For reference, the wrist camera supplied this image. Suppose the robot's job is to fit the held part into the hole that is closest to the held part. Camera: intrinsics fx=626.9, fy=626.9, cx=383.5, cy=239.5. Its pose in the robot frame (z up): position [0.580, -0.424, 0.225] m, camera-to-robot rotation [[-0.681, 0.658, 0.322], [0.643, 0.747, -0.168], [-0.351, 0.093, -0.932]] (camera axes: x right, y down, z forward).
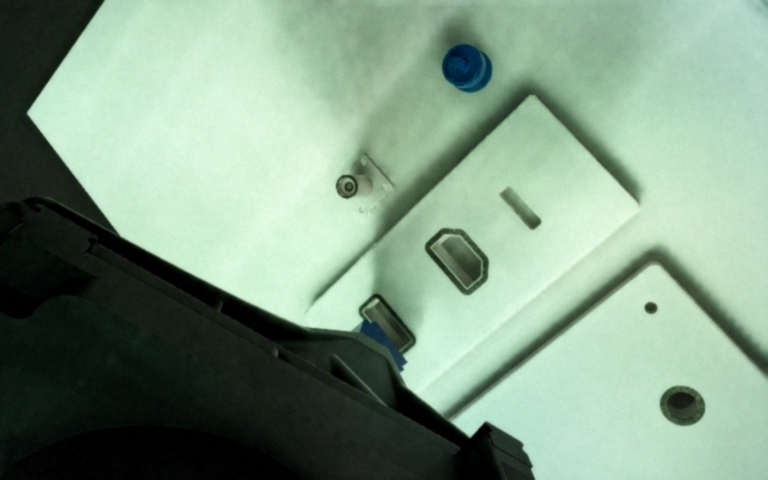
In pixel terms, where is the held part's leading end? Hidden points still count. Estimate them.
(384, 346)
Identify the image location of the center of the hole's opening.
(386, 325)
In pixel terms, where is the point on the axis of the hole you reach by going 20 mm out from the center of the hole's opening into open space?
(365, 338)
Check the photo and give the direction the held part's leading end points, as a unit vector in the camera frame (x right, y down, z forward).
[0.36, -0.04, 0.93]
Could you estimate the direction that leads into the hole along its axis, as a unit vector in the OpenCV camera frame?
[0.35, -0.09, 0.93]
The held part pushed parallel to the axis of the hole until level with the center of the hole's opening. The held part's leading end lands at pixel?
(393, 340)
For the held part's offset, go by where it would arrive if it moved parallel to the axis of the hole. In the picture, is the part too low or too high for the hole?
It's too low in the picture.
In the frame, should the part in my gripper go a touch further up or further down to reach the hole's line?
up
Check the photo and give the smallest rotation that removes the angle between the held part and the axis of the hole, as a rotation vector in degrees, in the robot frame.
[-3, 2, 0]
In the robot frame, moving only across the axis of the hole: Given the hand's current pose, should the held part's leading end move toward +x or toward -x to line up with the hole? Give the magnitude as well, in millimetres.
2 mm -x
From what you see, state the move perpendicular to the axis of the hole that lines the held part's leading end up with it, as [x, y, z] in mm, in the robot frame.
[-1.8, -5.7, 0.0]
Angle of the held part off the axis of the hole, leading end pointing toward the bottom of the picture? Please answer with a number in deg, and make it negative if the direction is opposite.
+3
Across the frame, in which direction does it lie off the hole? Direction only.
right
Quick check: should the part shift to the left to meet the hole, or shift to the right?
It should shift to the left.
